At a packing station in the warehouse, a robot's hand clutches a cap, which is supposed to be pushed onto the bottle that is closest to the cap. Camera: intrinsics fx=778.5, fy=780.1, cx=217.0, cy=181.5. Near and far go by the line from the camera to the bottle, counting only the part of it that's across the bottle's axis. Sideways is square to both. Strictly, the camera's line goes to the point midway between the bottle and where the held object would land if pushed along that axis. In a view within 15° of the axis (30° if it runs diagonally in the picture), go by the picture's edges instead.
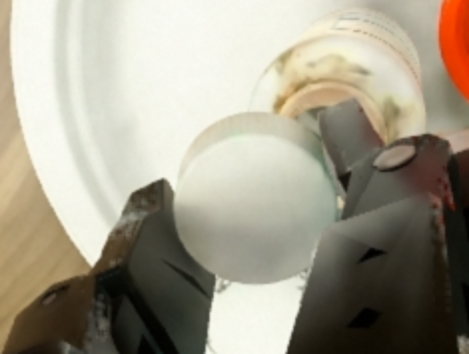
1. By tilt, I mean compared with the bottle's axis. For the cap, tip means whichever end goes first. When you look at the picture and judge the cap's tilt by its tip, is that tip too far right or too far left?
The tip is too far left.
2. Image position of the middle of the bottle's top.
[323, 150]
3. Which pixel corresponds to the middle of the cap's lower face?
[256, 186]
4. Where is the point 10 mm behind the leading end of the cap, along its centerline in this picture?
[255, 210]
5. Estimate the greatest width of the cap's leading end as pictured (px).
158 px
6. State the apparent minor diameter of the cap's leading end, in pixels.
146 px
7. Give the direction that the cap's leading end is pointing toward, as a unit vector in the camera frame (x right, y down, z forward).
[0.07, -0.37, 0.93]
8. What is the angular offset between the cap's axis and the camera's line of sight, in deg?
22°
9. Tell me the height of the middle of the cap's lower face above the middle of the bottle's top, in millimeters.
35.6 mm
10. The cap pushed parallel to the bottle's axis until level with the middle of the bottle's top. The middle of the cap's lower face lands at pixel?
[288, 133]
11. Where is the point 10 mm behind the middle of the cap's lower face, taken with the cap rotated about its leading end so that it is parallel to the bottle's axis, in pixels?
[244, 206]
